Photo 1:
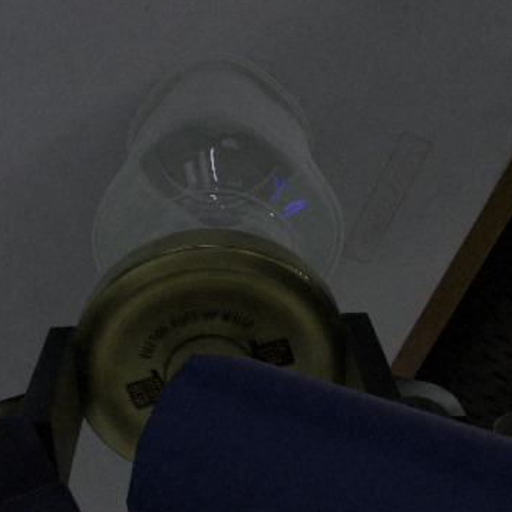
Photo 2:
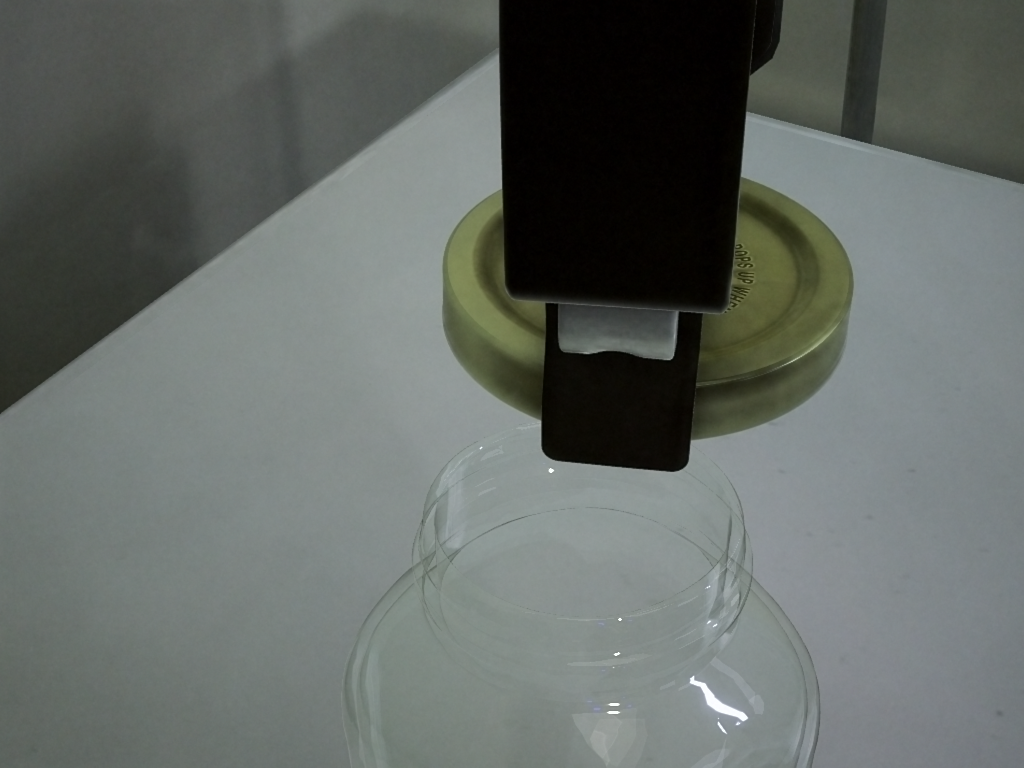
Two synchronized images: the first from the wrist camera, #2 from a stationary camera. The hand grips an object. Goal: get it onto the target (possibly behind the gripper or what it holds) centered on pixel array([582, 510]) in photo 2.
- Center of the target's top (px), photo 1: (214, 298)
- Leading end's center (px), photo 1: (211, 349)
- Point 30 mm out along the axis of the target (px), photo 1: (213, 353)
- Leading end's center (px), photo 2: (643, 316)
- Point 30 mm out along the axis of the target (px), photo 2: (585, 373)
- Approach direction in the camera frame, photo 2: [0.01, 0.81, 0.59]
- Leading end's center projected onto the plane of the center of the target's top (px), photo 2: (635, 514)
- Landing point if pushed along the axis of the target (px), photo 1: (212, 270)

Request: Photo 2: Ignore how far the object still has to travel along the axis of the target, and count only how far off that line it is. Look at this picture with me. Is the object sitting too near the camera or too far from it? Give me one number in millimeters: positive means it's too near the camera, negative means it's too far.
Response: +0.6 mm

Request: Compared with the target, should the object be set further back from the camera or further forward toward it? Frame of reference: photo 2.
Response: Further back

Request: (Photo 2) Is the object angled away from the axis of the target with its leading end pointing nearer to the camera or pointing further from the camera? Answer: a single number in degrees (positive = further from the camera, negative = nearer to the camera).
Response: 1.1

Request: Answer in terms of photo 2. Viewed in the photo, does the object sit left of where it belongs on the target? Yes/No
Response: No

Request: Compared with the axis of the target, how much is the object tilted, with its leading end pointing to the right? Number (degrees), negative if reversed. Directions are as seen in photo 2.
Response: -1.2

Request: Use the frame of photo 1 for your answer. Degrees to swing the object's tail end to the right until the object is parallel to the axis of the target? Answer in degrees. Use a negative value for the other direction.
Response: -0.9

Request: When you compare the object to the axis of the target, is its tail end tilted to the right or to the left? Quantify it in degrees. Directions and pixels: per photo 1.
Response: 0.9° right
